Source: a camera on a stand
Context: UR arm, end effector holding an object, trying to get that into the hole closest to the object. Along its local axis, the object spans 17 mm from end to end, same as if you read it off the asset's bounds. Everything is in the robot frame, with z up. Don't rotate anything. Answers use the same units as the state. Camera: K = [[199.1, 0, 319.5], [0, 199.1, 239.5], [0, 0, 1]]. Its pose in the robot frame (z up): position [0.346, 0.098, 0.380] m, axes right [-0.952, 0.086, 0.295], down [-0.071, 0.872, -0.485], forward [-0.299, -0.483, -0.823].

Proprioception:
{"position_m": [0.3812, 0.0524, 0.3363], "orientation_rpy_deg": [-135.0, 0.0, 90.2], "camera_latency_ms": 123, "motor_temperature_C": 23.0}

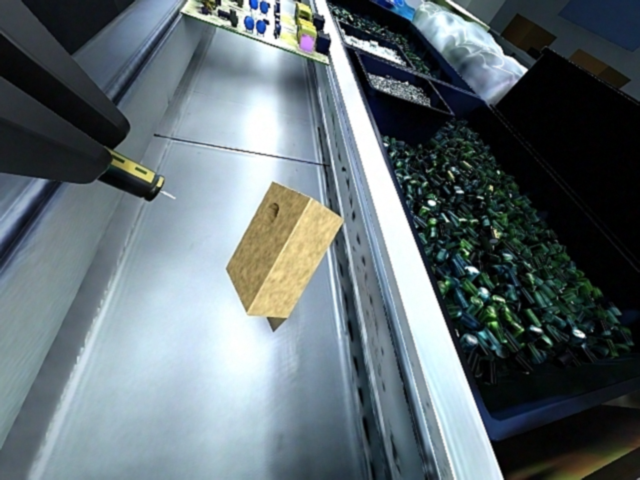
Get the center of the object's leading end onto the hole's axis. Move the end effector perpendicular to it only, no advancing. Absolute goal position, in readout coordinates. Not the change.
[0.3773, 0.0478, 0.3425]
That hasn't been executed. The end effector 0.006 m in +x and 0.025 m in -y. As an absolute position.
[0.3872, 0.0274, 0.3363]
